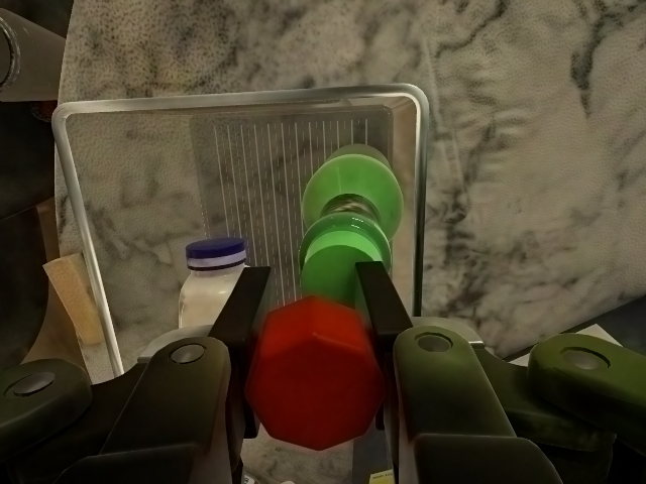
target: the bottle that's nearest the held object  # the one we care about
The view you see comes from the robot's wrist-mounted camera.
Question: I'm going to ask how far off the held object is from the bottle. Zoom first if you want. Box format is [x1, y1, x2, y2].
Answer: [210, 210, 440, 440]
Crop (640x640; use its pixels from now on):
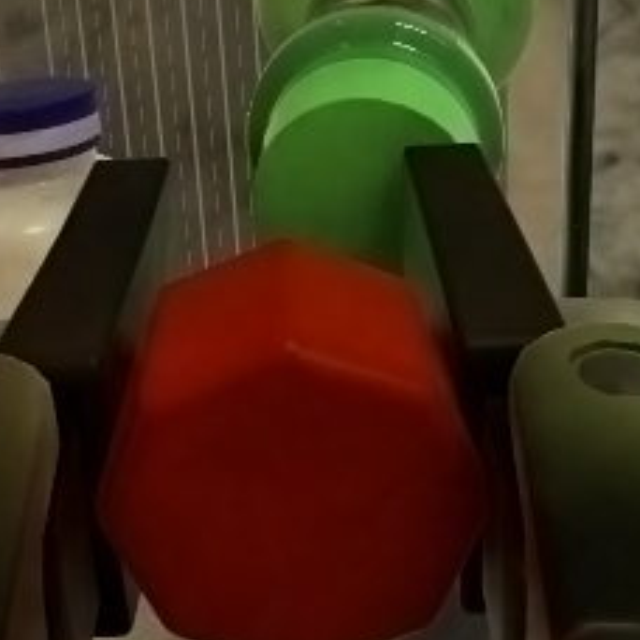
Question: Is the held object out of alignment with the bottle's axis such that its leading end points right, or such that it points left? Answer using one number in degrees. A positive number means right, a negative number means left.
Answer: -7
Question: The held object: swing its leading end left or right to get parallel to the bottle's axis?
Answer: right
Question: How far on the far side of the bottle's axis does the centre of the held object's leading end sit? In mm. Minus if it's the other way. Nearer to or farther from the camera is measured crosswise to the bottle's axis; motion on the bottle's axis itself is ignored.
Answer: 2.8
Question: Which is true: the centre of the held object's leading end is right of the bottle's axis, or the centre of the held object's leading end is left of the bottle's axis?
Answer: left
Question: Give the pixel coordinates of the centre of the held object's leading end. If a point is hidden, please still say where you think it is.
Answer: [292, 395]
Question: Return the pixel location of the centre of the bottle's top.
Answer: [364, 206]
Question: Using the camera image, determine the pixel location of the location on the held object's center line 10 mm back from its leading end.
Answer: [293, 486]
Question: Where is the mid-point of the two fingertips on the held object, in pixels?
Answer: [293, 252]
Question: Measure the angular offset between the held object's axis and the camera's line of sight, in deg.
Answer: 33°
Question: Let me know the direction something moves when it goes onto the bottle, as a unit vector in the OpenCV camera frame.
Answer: [0.11, -0.31, 0.95]
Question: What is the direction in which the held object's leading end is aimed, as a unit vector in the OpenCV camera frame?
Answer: [-0.02, -0.30, 0.95]
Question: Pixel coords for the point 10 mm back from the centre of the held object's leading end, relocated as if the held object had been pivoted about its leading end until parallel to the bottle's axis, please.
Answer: [272, 487]
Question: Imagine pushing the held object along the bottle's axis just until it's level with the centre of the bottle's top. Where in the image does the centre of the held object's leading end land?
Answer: [329, 226]
